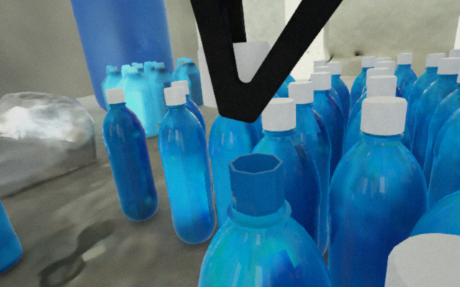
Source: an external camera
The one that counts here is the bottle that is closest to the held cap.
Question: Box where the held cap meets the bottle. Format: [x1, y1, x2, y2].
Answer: [90, 0, 300, 210]
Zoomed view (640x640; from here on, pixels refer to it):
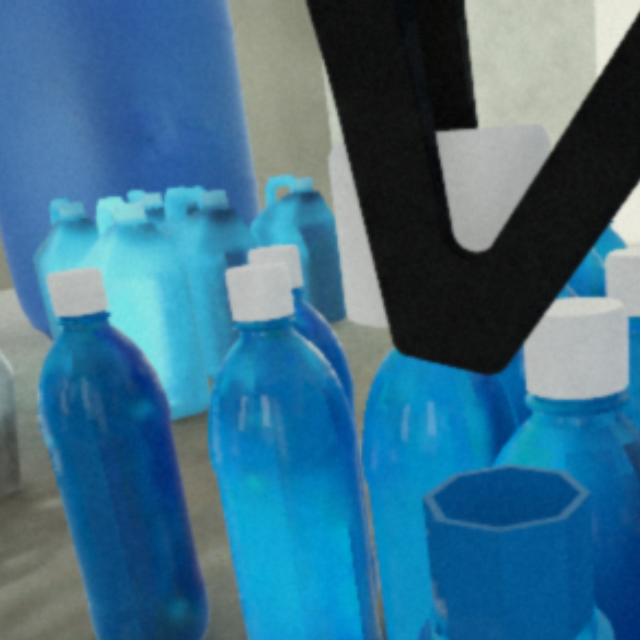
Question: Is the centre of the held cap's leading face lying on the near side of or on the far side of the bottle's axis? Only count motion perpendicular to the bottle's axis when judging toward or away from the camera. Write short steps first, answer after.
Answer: Leading end at (450, 305), bottle at (505, 494)
Gap along the axis ≈ 28.6 mm
Pushed straight on, it lands at (465, 483)
Its miss has a component of 14.4 px to the far side
Scale that way ≈ 2.51 px/mm
Offset = 14.4 / 2.51 = 5.7 mm
=> Far side
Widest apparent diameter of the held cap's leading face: 210 px
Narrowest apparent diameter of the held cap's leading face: 39 px
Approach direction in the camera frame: [0.09, 0.94, 0.33]
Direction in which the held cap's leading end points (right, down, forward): [0.08, 0.94, 0.33]
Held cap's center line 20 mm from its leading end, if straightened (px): (438, 163)
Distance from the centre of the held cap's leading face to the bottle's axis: 8.3 mm
